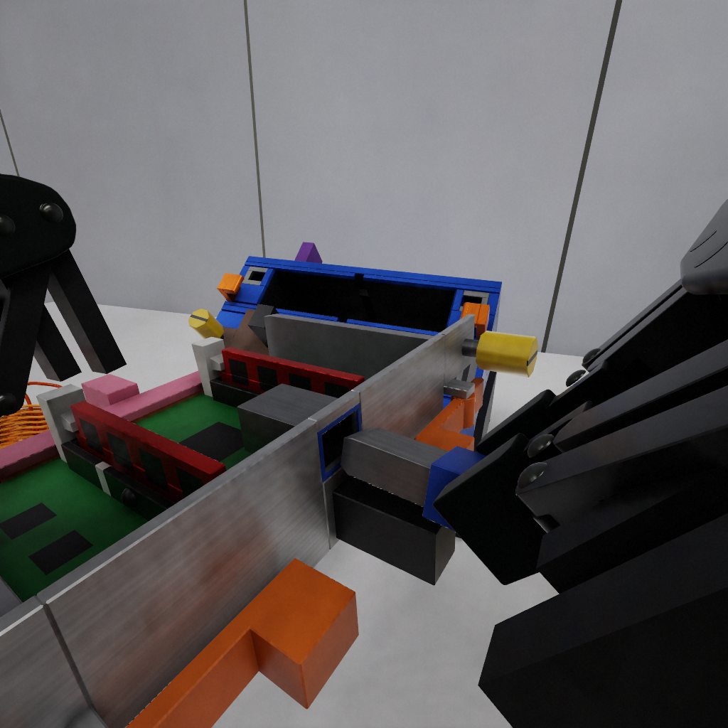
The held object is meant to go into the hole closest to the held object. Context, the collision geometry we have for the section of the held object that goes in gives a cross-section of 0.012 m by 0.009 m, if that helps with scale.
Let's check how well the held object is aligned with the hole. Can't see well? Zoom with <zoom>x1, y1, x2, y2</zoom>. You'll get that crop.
<zoom>280, 360, 470, 550</zoom>
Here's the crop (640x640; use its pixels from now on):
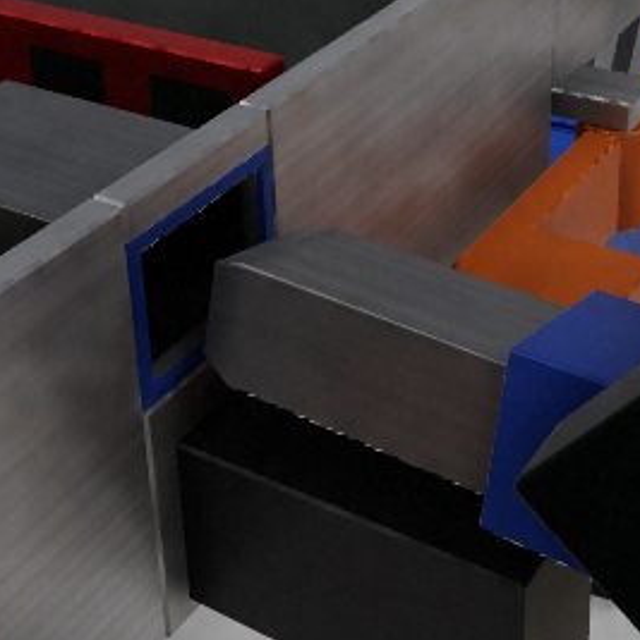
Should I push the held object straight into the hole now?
No. Tilt the held object's back end 2 degrees toward the top of the picture, pivoting on its leading end. Roll it 14 degrees counterclockwise, as seen from its back end. Then guide it straight in.
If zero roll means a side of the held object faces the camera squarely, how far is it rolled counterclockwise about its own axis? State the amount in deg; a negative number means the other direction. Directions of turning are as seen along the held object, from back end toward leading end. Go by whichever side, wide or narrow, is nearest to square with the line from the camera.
+26
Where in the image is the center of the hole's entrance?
(210, 274)
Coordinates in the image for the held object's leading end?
(248, 290)
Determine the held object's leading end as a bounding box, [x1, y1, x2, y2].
[196, 222, 296, 363]
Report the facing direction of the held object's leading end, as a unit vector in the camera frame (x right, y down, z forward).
[-0.82, -0.21, 0.53]
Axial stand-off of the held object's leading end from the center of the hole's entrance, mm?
3.3 mm
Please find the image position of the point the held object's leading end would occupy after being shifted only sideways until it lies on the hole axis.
(246, 286)
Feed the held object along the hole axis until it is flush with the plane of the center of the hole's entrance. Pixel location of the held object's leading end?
(211, 278)
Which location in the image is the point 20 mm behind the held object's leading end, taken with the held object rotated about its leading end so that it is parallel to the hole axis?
(497, 374)
